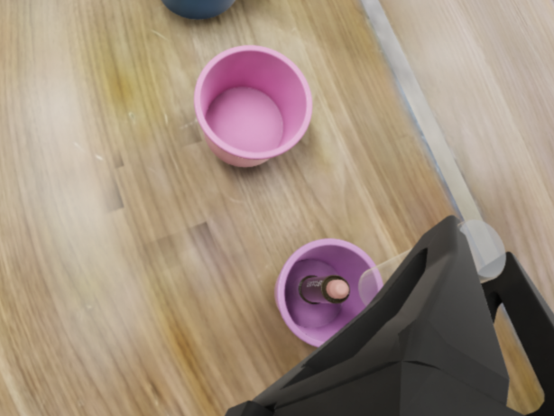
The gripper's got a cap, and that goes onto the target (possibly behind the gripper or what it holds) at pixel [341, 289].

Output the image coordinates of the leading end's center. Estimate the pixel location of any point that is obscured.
x=381, y=291
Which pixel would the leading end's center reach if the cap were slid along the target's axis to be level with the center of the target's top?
x=336, y=291
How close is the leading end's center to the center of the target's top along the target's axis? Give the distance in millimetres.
53.5 mm
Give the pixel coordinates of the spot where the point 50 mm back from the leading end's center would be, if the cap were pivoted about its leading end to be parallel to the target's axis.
x=452, y=288
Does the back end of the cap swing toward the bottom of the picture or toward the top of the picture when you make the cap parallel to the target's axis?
Down
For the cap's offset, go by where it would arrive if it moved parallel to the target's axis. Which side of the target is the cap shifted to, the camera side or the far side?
The camera side, 2.9 mm.
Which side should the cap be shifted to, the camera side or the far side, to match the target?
The far side, 2.9 mm.
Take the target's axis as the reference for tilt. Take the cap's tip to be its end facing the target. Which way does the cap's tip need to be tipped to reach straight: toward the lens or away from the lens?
Away from the lens, by 7°.
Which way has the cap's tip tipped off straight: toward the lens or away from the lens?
Toward the lens, by 7°.
